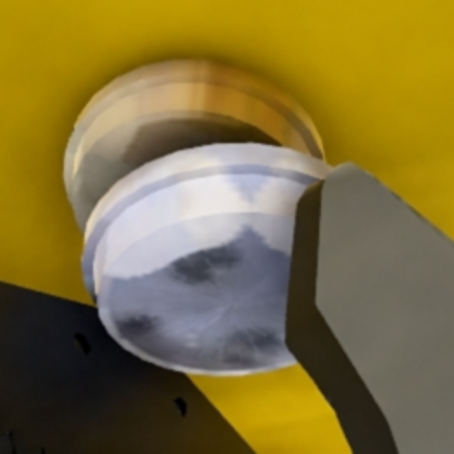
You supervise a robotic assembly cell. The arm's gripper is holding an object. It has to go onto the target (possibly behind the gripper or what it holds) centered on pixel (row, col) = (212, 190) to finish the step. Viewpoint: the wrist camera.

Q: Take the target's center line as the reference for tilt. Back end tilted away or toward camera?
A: away

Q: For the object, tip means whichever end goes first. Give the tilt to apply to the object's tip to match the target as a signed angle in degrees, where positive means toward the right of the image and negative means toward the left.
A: +6°

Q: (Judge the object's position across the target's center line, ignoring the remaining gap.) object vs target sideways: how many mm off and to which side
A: 3.8 mm, right

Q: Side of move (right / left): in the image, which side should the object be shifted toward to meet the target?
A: Left

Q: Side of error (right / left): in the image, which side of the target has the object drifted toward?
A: Right
